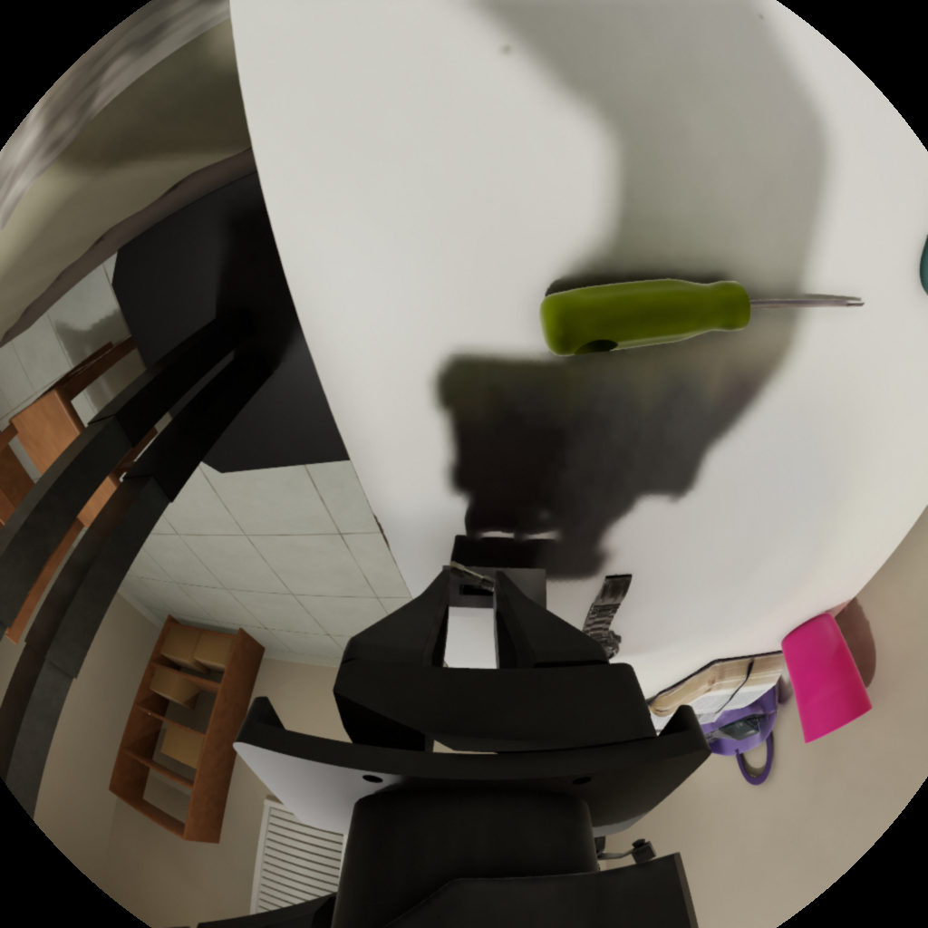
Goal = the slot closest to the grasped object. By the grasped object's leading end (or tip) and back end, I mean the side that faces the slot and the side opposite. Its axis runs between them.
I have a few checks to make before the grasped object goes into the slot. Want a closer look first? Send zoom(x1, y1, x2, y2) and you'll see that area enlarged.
zoom(390, 500, 530, 640)
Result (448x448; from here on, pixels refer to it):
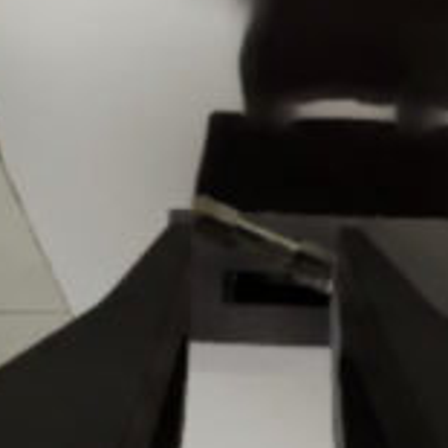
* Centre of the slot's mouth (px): (311, 290)
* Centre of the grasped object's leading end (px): (264, 259)
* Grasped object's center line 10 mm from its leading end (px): (267, 233)
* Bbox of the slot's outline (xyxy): [233, 272, 388, 307]
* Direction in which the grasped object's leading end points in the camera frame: [-0.03, 0.61, 0.79]
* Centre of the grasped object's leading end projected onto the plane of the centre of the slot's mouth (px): (262, 265)
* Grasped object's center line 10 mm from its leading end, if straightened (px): (268, 241)

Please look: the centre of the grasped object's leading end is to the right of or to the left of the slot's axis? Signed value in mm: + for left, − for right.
6.8

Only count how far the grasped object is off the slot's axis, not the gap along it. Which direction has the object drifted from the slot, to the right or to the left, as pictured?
It has drifted to the left.

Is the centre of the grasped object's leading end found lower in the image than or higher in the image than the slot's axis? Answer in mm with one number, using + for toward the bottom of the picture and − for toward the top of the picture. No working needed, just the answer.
-3.5

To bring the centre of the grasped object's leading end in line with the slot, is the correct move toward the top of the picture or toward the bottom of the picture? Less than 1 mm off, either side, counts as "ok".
Down

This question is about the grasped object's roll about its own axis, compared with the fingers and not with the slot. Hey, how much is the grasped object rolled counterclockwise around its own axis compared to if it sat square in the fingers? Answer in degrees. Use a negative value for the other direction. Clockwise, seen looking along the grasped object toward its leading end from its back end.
-23

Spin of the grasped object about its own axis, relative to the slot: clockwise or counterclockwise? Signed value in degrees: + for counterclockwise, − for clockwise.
-23

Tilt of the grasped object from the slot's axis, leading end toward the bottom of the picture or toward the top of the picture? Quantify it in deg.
Down, 6°
